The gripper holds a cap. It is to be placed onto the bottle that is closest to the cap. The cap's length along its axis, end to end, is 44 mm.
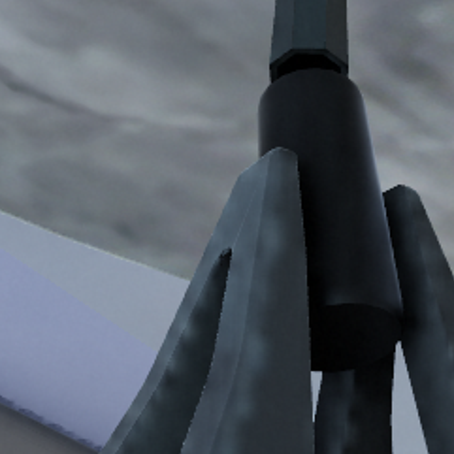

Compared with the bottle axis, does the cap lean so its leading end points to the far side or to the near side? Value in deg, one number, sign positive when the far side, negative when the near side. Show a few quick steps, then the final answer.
If it were straight, the cap would be seen about 49° from end-on
It's seen about 45° from end-on
Its tail end leans 49 - 45 = 4° to the near side, so its leading end points to the far side
=> 4
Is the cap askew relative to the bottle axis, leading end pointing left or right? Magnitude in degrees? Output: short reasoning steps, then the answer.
Leading end at (310,109)
30 mm back along its center line: (328,248)
If it were straight, that would be at (306,257)
The difference has a component of 21.6 px right
At about 6.51 px/mm, that's 21.6 / 6.51 = 3.3 mm
Its tail end leans asin(3.3 / 30) = 6° that way, so its leading end points left
=> 6° left
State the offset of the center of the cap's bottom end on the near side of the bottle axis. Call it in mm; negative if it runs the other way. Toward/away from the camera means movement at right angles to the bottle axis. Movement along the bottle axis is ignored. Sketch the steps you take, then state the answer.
Leading end at (310,109), bottle at (309,76)
Gap along the axis ≈ 4.0 mm
Pushed straight on, it lands at (311,93)
Its miss has a component of 16.4 px to the far side
Scale that way ≈ 3.61 px/mm
Offset = 16.4 / 3.61 = 4.5 mm
=> -4.5
